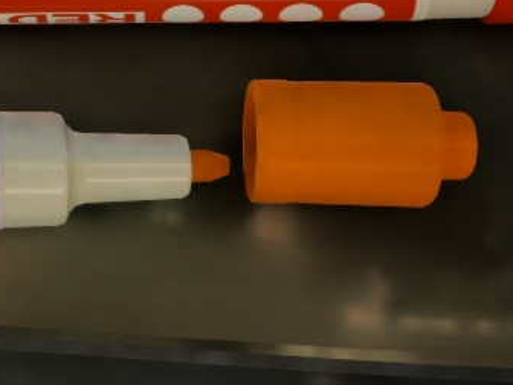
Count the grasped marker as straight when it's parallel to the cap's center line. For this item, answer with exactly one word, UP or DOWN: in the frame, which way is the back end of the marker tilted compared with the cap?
DOWN
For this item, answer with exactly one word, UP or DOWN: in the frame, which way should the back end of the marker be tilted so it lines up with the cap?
UP
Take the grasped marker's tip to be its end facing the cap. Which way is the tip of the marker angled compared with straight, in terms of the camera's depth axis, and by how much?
Away from the camera, 9°
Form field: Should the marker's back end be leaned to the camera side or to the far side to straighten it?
The back end should be leaned 9° to the far side.
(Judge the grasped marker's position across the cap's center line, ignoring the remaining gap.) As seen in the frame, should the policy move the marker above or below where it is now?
Above
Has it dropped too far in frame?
Yes
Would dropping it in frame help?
No
